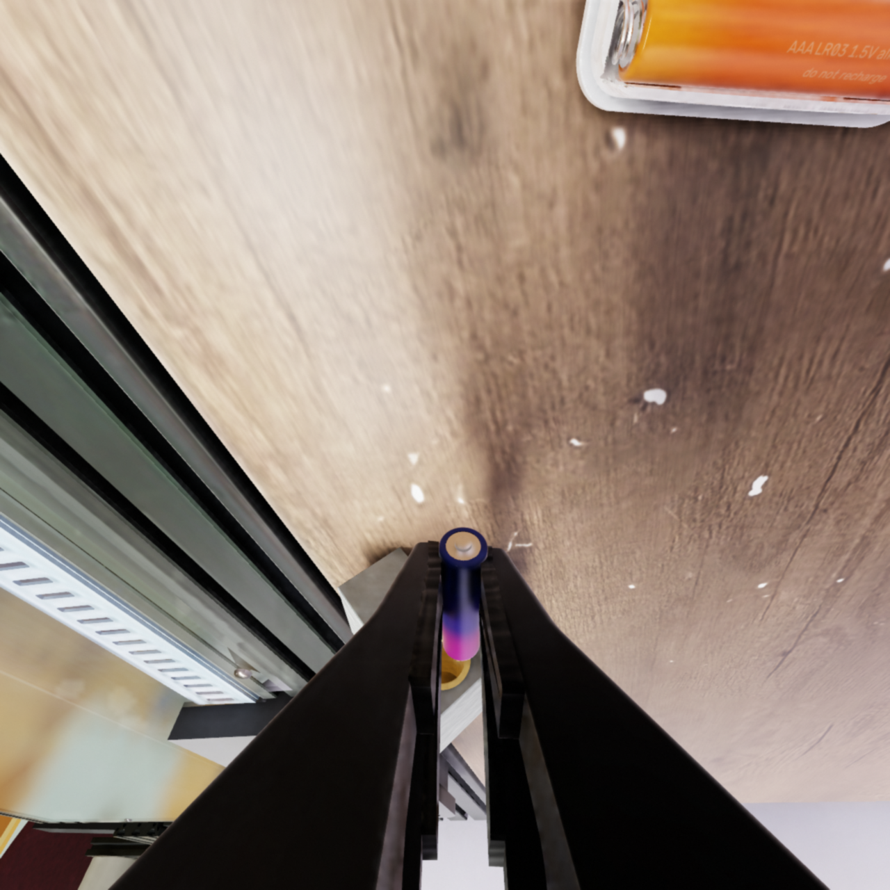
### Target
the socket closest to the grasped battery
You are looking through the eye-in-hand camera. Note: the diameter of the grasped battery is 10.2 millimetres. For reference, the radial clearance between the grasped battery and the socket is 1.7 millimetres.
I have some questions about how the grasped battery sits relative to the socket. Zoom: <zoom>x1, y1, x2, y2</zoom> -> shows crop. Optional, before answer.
<zoom>350, 550, 520, 720</zoom>
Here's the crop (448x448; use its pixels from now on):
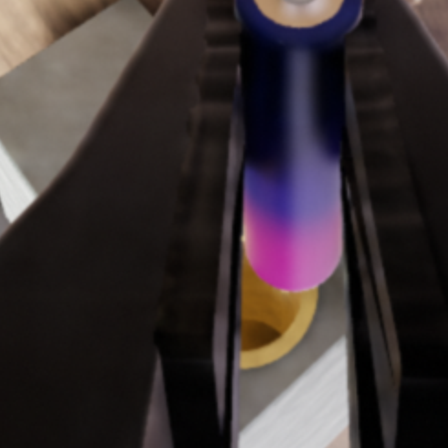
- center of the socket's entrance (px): (242, 285)
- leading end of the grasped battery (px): (293, 244)
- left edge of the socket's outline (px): (181, 285)
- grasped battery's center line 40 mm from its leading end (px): (298, 14)
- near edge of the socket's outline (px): (241, 351)
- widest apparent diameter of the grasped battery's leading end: 99 px
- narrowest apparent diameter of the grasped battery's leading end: 97 px
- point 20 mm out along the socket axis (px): (238, 199)
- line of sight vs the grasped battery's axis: 25°
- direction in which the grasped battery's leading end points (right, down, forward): [0.02, 0.77, 0.64]
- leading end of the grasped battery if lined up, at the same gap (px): (240, 238)
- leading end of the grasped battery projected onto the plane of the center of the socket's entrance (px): (291, 291)
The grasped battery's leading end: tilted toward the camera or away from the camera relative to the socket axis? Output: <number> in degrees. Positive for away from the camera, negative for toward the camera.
-1
